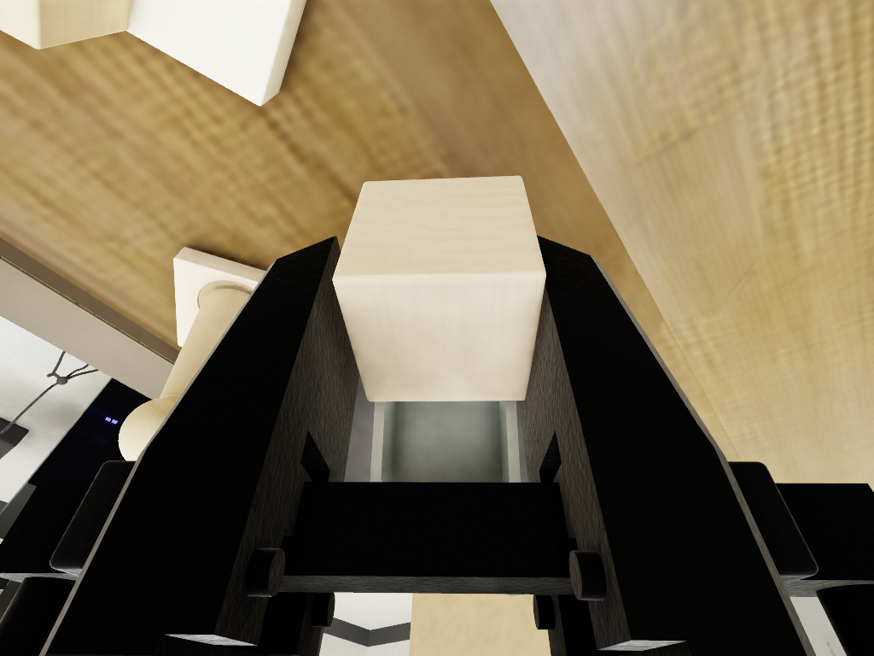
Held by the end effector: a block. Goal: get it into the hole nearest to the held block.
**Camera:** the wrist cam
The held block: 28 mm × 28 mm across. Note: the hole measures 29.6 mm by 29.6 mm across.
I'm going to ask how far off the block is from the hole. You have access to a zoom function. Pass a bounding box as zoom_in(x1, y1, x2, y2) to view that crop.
zoom_in(260, 190, 640, 570)
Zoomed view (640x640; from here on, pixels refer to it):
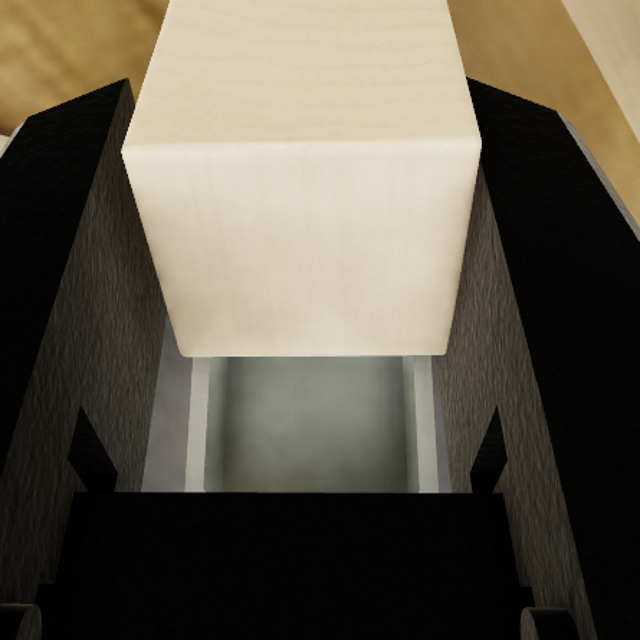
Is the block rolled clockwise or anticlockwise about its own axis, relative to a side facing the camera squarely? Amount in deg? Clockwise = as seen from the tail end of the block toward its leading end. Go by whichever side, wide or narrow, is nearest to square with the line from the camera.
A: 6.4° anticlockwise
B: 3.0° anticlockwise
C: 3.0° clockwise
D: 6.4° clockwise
C
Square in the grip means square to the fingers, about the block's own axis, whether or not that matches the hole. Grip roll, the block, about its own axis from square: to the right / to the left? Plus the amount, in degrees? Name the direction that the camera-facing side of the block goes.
left, 0.9°
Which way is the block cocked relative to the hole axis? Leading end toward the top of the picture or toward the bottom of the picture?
down
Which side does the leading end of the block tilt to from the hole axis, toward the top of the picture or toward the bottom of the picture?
down
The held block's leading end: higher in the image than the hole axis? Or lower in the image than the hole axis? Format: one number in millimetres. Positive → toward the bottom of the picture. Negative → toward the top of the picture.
-11.1
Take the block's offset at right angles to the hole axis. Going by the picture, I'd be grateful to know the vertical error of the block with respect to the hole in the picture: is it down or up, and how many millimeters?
Up, 11.1 mm
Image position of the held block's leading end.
(314, 260)
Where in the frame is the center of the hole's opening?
(310, 384)
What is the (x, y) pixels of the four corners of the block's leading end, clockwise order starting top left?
(210, 184), (422, 179), (448, 358), (179, 360)
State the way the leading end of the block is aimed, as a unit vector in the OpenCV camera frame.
[0.05, 0.71, 0.71]
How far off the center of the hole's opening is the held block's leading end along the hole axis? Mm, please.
Can't tell exactly when looking along the axis: about 19 to 30 mm. A side view would settle it.
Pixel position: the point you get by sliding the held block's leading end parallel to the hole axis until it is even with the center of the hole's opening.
(319, 309)
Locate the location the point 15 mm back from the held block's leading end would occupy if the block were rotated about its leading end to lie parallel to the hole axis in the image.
(309, 212)
